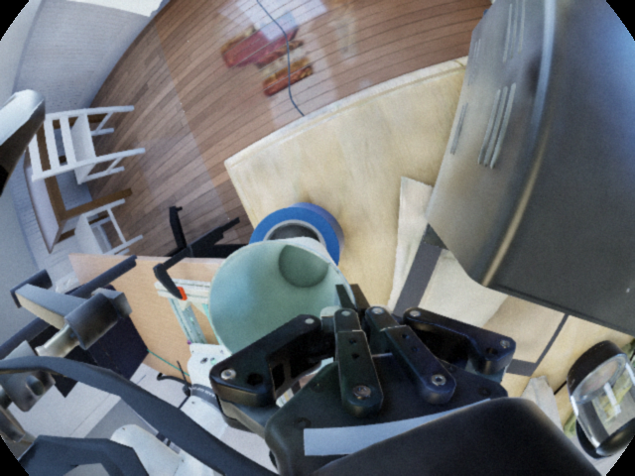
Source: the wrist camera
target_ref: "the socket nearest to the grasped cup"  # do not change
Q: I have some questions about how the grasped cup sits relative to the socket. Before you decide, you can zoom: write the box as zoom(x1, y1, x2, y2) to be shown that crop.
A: zoom(230, 170, 410, 350)
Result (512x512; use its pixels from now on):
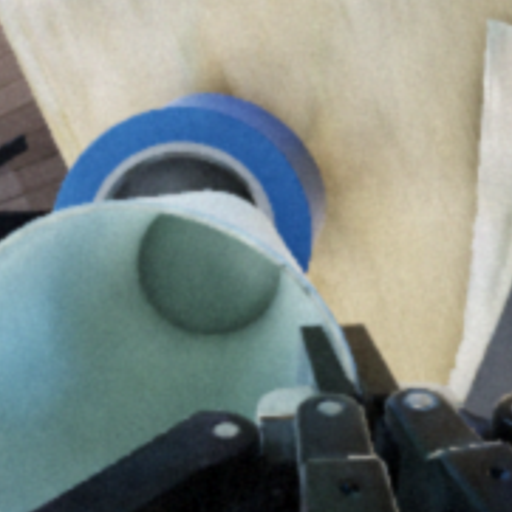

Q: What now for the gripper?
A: Tilt the grasped cup's rear end 7 deg right and 14 deg up in the image, pivoting on its leading end. Shift the grasped cup 11 mm left and 11 mm up in the image. Then push it straight in.

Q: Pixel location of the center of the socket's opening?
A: (180, 235)

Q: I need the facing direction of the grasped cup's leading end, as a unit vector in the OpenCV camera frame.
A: [0.06, -0.15, 0.99]

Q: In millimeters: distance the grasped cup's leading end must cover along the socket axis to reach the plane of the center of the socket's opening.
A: Can't tell exactly from nearly end-on: about 0 to 21 mm. A side view would settle it.

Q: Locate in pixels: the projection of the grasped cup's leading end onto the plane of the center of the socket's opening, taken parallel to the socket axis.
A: (209, 264)

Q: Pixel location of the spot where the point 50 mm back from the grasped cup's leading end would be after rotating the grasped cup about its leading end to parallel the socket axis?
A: (209, 266)
